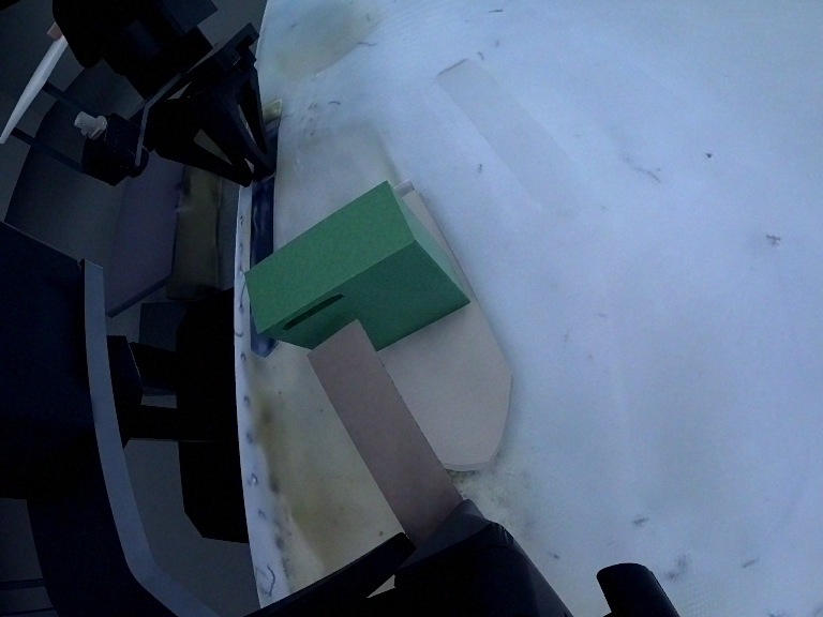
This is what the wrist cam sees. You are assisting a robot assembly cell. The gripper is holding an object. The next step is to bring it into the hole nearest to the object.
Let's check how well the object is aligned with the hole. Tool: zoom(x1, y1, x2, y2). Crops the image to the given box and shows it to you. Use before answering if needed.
zoom(140, 277, 480, 617)
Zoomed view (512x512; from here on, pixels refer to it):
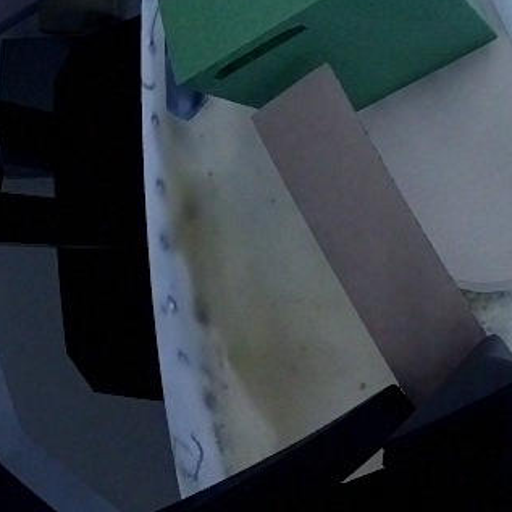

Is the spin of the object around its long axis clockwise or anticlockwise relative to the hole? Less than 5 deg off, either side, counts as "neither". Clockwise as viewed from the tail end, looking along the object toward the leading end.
neither

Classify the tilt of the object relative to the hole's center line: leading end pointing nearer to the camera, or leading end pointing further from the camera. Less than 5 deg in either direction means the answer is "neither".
neither

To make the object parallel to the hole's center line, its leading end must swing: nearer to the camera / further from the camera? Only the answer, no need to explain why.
Further

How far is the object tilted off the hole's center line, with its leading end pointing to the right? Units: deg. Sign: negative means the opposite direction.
-9

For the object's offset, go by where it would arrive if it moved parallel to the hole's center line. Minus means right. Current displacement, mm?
-4 mm

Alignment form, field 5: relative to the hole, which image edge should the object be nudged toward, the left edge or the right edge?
Left edge

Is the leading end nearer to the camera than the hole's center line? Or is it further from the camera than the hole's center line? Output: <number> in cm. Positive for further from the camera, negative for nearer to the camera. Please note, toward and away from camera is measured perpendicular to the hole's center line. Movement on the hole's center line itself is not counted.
0.6

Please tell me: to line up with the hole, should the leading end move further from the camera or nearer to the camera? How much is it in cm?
Nearer, 0.6 cm

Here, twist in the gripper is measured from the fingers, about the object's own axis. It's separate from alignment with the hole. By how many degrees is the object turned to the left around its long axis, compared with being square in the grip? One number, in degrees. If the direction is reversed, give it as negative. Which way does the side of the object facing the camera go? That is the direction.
3
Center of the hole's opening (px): [257, 52]
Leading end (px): [287, 90]
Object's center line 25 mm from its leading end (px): [334, 177]
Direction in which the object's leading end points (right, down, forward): [-0.50, -0.81, 0.30]
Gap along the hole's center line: 1.0 cm
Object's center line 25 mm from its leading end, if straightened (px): [319, 183]
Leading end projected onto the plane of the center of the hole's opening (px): [276, 56]
